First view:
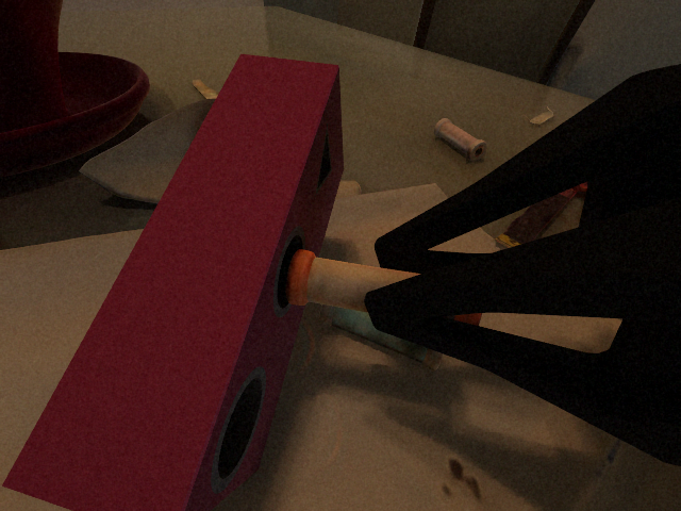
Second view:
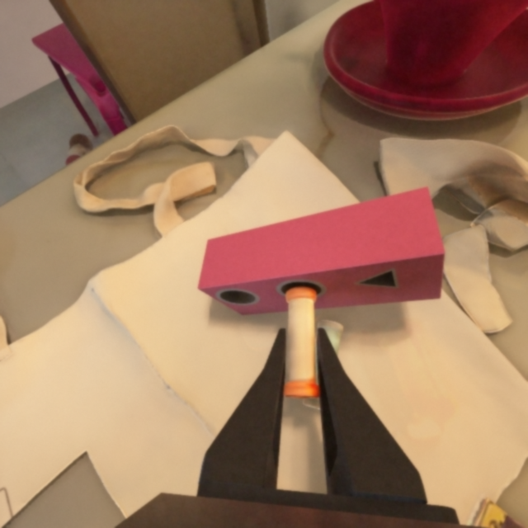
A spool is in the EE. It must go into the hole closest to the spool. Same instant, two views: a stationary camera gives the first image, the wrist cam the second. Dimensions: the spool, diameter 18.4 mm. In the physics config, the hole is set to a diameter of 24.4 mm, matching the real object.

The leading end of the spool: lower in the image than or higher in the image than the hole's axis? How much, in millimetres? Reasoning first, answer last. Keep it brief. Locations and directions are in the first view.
Leading end at [293, 276], hole at [291, 271]
Gap along the axis ≈ 0.6 mm
Pushed straight in, it lands at [291, 275]
Its miss has a component of 3.9 px toward the bottom of the picture
Scale that way ≈ 3.02 px/mm
Offset = 3.9 / 3.02 = 1.3 mm
Answer: 1.3 mm lower
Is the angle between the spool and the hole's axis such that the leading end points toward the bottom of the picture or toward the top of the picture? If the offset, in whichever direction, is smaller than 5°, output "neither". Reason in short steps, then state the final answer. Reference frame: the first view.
Leading end at [293, 276]
20 mm back along its center line: [352, 285]
If it were straight, that would be at [351, 288]
The difference has a component of 2.6 px toward the top of the picture
At about 3.08 px/mm, that's 2.6 / 3.08 = 0.8 mm
Its back end leans asin(0.8 / 20) = 2° that way, so its leading end points toward the bottom of the picture
Answer: neither
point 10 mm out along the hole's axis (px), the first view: [320, 277]
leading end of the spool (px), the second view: [300, 292]
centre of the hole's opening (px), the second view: [300, 290]
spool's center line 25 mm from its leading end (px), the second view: [301, 332]
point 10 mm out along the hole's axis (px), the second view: [300, 305]
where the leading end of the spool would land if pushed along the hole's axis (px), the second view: [300, 291]
